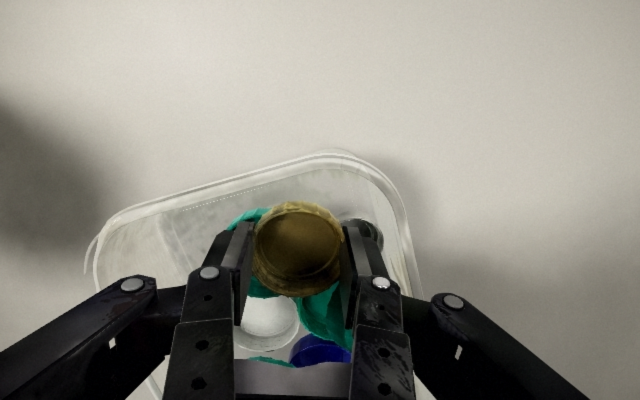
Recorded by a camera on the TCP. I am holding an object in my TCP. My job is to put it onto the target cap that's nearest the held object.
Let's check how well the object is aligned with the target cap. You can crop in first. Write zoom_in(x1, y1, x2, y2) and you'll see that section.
zoom_in(170, 100, 450, 380)
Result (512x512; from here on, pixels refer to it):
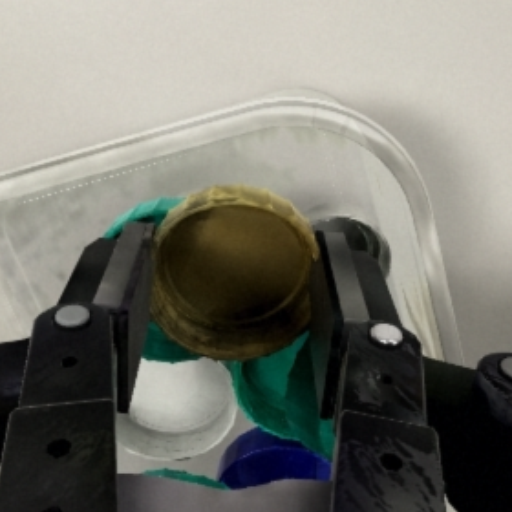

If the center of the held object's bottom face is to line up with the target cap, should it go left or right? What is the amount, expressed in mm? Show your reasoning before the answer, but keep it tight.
Leading end at x=235, y=260, target cap at x=169, y=289
Gap along the axis ≈ 1.8 mm
Pushed straight on, it lands at x=235, y=257
Its miss has a component of 60.1 px right
Scale that way ≈ 4.22 px/mm
Offset = 60.1 / 4.22 = 14.2 mm
So: left, 14.2 mm

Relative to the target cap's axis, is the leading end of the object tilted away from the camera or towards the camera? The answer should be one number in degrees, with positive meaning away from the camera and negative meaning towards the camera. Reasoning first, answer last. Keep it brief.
If it were straight, the object would be seen about 25° from end-on
It's seen about 29° from end-on
Its tail end leans 29 - 25 = 4° away from the camera, so its leading end points towards the camera
So: -4

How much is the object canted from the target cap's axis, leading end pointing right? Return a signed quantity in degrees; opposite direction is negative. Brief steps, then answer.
Leading end at x=235, y=260
10 mm back along its center line: x=234, y=282
If it were straight, that would be at x=234, y=280
The difference has a component of 0.5 px right
At about 4.57 px/mm, that's 0.5 / 4.57 = 0.1 mm
Its tail end leans asin(0.1 / 10) = 1° that way, so its leading end points left
So: -1

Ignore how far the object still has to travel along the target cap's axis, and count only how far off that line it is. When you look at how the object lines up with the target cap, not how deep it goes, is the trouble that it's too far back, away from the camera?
No

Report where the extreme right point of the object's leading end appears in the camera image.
x=318, y=272

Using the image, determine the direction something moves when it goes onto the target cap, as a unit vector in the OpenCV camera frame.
[-0.04, -0.31, 0.95]

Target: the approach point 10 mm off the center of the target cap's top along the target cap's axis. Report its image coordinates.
x=164, y=310

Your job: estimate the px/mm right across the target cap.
4.2
